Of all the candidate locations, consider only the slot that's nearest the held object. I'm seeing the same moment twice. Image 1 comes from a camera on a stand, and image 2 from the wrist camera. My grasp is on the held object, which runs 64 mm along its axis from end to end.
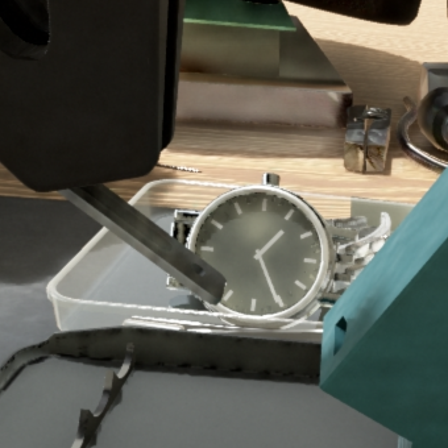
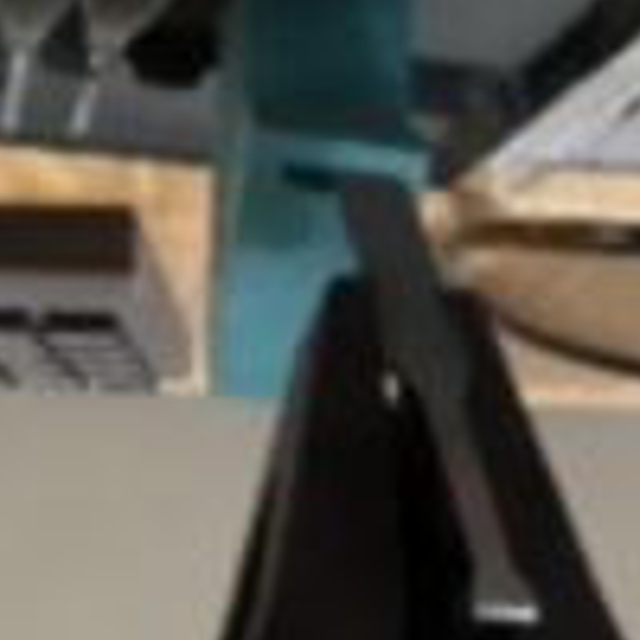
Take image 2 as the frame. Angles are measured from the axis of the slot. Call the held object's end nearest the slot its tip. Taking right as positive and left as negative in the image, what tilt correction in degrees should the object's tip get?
-3°

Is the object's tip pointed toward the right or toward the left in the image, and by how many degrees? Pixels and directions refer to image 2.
Toward the right, 3°

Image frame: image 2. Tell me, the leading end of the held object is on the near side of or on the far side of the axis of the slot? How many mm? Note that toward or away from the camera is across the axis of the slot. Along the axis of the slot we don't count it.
3.3 mm to the near side

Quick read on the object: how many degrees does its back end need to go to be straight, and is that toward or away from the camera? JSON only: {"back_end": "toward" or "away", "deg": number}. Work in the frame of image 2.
{"back_end": "toward", "deg": 6}

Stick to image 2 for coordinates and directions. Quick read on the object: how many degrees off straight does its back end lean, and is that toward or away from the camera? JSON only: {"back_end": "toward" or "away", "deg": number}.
{"back_end": "away", "deg": 6}

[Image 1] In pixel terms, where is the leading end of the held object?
[222, 292]

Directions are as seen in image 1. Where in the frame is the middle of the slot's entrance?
[340, 332]

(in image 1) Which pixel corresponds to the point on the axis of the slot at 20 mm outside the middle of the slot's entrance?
[205, 248]

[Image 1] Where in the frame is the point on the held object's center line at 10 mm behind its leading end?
[155, 243]

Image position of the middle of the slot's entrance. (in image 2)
[320, 181]

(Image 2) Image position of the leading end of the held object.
[369, 177]

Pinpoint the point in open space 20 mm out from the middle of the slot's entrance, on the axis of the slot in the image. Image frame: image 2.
[342, 244]

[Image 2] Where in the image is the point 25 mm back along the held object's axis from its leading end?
[407, 301]

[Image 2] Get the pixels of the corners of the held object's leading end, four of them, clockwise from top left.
[334, 166], [406, 176], [403, 188], [331, 178]

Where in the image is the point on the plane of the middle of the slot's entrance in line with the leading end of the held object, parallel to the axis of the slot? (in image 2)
[350, 136]

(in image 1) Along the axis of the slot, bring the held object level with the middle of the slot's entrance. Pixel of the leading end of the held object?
[318, 351]
